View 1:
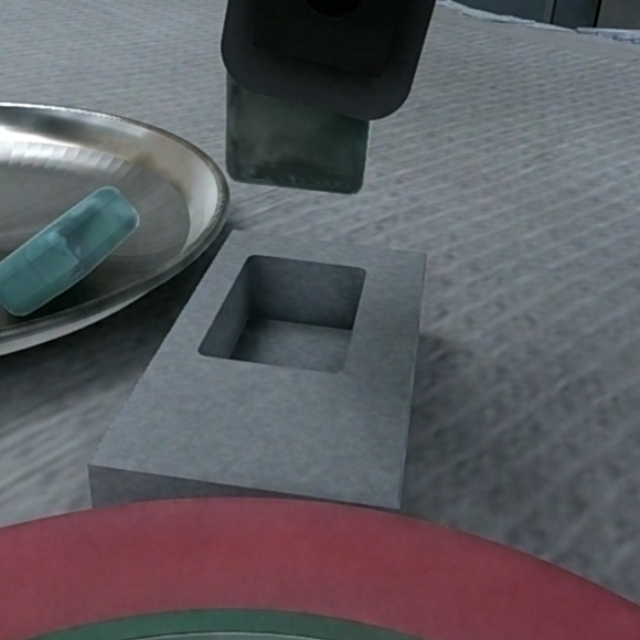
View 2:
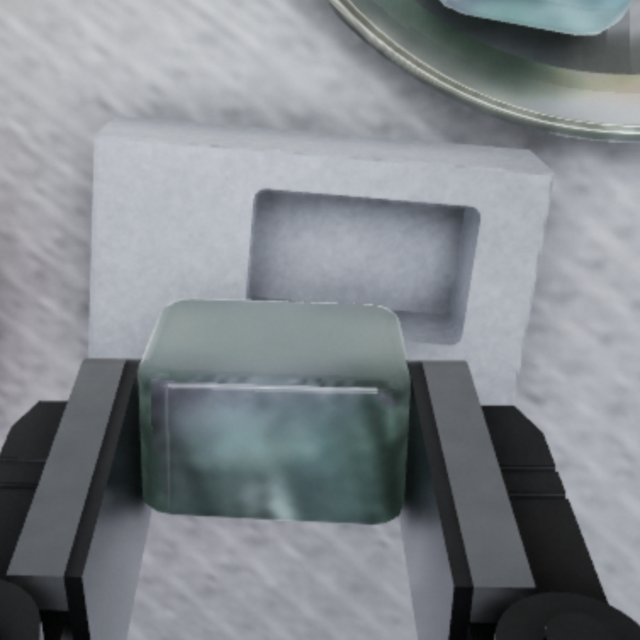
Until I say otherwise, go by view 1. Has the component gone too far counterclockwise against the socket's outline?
Yes
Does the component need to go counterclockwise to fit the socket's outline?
No
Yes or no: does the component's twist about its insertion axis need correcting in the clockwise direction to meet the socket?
Yes
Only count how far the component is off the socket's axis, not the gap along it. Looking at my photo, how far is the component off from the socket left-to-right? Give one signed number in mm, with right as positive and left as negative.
+1.4 mm
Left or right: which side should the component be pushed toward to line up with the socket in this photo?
left
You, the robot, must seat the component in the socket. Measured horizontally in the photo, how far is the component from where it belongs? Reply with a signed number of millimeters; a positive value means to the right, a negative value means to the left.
+1.4 mm
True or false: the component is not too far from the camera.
True
